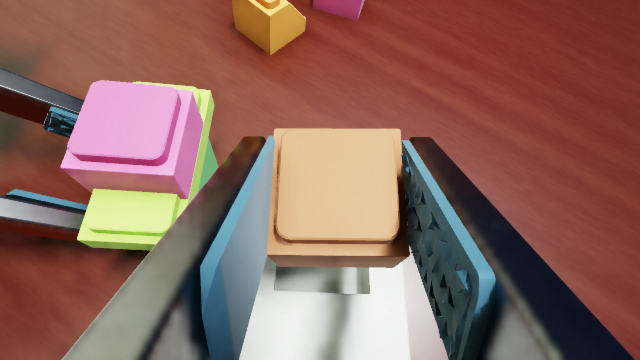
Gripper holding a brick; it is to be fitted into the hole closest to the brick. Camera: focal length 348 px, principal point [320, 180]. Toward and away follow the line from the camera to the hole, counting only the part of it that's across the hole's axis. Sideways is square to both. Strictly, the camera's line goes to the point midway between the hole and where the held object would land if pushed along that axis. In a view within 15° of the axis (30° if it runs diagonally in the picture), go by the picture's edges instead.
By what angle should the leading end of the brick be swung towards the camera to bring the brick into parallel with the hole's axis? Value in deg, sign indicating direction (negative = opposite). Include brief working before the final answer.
If it were straight, the brick would be seen about 22° from end-on
It's seen about 16° from end-on
Its top leans 22 - 16 = 6° nearer to the camera, so its leading end points further from the camera
So: 6

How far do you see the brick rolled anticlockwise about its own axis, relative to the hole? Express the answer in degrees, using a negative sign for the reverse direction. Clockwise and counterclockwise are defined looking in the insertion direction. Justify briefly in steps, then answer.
Across its leading end, its midline runs from [280, 210] to [391, 210]
Matched to the hole, that would run from [280, 209] to [391, 211]
So it's rolled about 1° anticlockwise
So: 1
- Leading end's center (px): [335, 210]
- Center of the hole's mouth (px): [323, 244]
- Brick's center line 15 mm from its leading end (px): [336, 193]
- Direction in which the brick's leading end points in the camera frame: [0.03, 0.36, 0.93]
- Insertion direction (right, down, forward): [-0.11, 0.43, 0.90]
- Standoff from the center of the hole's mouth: 36.9 mm
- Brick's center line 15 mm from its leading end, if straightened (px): [344, 189]
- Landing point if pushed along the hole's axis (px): [321, 244]
